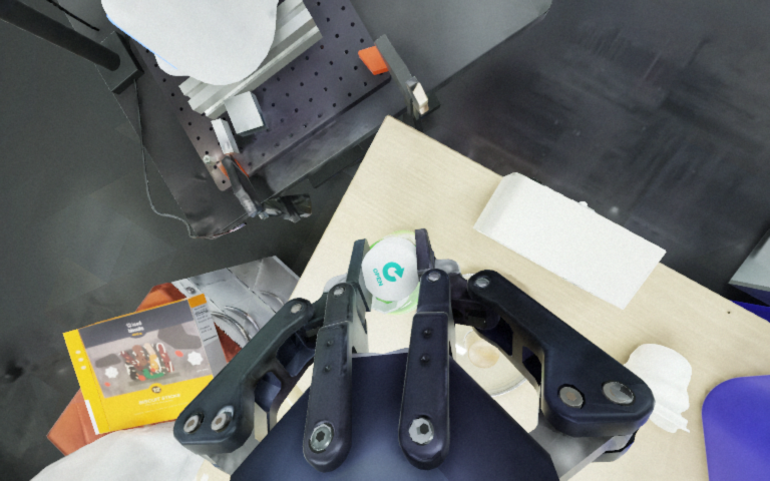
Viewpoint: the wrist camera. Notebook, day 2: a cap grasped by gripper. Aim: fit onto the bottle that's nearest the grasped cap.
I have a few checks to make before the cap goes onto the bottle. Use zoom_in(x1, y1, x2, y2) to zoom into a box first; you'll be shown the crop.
zoom_in(320, 190, 510, 380)
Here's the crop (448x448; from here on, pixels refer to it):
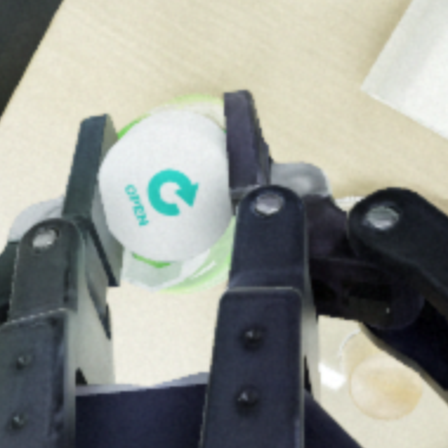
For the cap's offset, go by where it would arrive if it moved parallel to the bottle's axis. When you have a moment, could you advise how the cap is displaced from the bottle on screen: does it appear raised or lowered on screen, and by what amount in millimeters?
Raised, 25.3 mm
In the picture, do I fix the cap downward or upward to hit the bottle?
Fix it downward in the picture.
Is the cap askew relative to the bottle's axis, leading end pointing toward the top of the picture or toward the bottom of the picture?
up
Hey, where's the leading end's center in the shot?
[176, 172]
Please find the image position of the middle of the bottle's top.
[151, 249]
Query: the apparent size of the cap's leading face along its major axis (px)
126
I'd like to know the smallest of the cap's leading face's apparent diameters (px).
121
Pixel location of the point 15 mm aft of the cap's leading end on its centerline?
[168, 187]
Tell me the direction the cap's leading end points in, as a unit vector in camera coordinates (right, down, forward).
[0.15, -0.14, 0.98]
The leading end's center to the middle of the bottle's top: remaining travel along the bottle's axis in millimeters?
22.2 mm
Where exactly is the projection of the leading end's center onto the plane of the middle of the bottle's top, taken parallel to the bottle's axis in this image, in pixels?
[184, 158]
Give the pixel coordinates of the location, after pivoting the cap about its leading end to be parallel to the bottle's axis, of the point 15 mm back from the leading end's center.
[170, 183]
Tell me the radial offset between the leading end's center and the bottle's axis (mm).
26.8
